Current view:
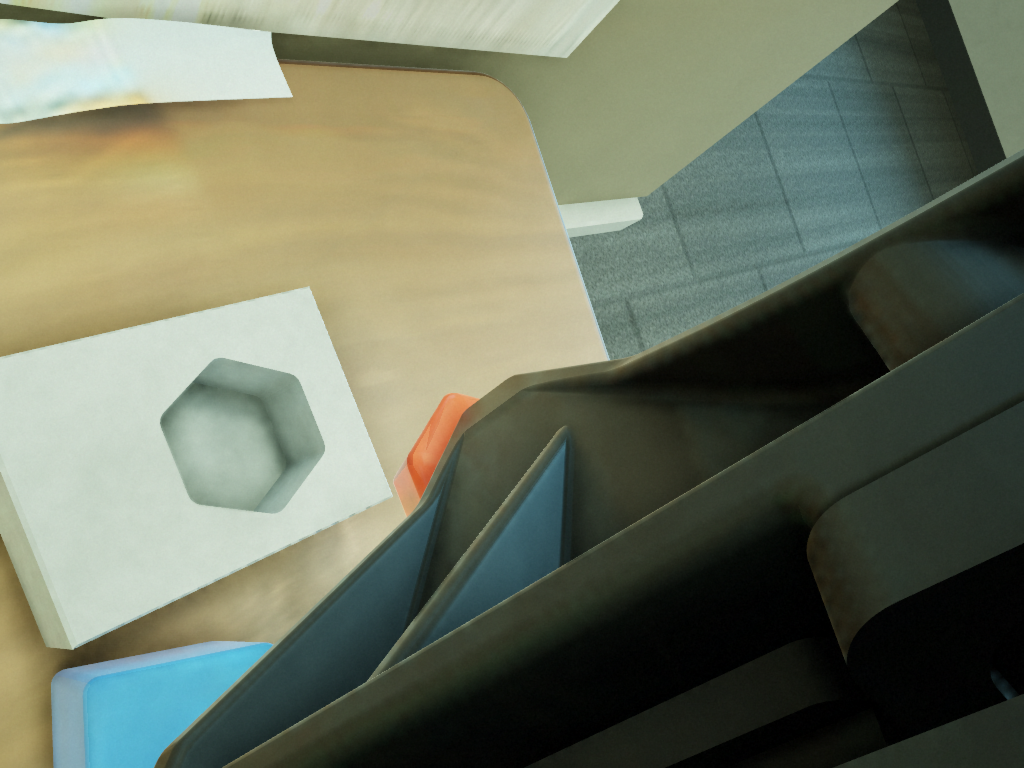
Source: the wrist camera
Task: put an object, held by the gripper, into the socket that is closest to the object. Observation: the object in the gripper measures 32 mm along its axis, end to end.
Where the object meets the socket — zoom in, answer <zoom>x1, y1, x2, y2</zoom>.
<zoom>110, 178, 700, 768</zoom>
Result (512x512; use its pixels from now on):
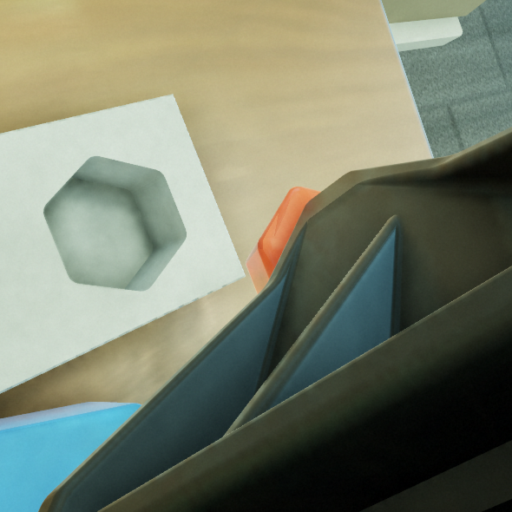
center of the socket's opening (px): [119, 223]
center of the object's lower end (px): [276, 268]
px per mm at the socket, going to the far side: 4.5
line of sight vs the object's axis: 38 degrees
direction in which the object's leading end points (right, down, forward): [-0.67, 0.24, 0.70]
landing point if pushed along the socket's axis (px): [218, 283]

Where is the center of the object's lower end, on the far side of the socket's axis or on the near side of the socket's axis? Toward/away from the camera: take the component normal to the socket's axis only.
far side

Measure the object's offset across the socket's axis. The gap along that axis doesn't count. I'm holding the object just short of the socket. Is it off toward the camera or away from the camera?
It's off away from the camera.

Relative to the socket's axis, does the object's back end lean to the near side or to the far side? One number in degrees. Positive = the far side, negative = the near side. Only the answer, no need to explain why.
+4
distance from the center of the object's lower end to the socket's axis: 26.8 mm
